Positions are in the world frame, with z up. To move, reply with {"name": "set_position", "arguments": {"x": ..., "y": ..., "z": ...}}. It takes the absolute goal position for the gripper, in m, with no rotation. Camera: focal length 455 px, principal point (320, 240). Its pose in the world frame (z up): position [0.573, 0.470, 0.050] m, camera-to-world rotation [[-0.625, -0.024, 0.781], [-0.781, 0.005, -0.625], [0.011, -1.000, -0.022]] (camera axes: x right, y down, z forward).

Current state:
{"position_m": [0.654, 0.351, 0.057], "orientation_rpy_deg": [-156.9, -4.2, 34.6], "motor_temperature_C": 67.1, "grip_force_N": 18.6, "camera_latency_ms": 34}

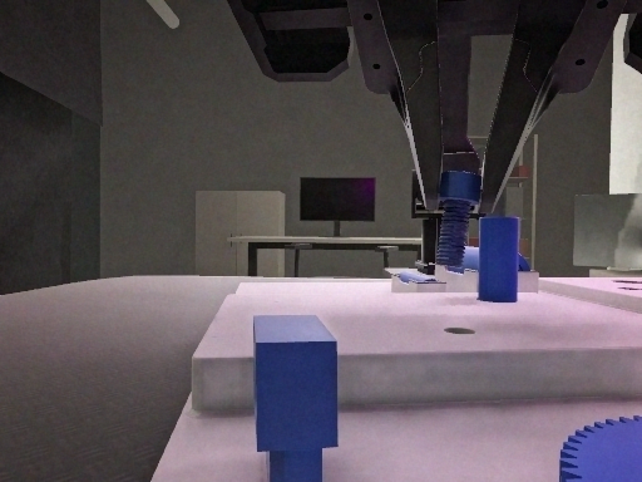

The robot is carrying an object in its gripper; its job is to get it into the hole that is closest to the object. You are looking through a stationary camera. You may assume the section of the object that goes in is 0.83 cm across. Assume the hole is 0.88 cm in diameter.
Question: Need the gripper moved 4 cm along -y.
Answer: {"name": "set_position", "arguments": {"x": 0.654, "y": 0.311, "z": 0.057}}
